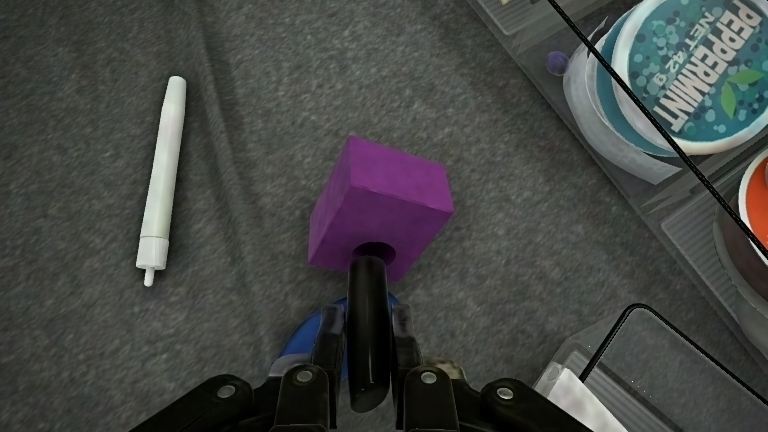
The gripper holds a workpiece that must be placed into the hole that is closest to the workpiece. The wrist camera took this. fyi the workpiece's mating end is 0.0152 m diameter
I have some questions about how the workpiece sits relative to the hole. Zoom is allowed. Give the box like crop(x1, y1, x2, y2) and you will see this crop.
crop(250, 140, 510, 400)
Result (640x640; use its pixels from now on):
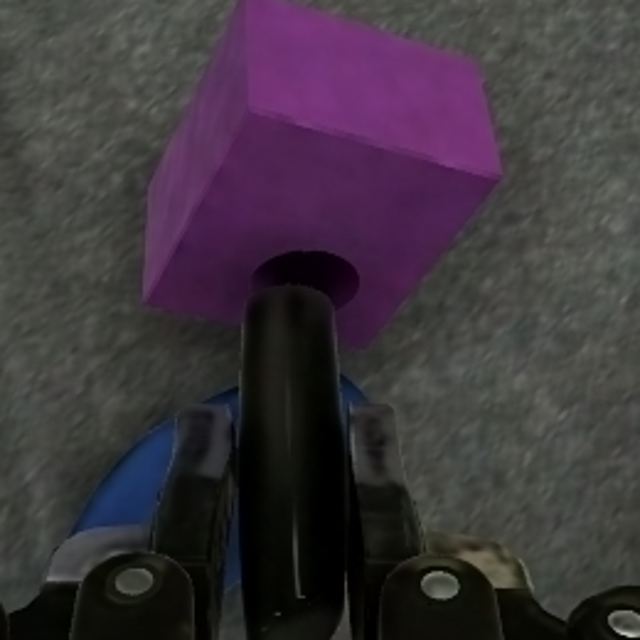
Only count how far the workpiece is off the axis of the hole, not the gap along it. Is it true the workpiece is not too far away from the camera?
Yes
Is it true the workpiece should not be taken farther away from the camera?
No
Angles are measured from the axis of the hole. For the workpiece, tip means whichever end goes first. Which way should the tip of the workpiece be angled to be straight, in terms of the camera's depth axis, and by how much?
Away from the camera, 5.4°
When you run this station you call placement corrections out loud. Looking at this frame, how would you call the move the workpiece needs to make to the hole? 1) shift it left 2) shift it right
2
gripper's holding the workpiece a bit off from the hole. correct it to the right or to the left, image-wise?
to the right
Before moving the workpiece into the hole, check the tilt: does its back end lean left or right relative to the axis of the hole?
left
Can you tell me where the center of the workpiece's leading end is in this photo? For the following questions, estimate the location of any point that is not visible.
[288, 307]
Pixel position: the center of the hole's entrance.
[304, 285]
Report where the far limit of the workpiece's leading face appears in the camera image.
[290, 330]
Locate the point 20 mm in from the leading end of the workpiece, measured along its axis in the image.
[290, 423]
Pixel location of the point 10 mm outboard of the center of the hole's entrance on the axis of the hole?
[307, 335]
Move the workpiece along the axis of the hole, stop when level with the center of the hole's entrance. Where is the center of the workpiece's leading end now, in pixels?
[287, 277]
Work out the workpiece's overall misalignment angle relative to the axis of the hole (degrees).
5.8
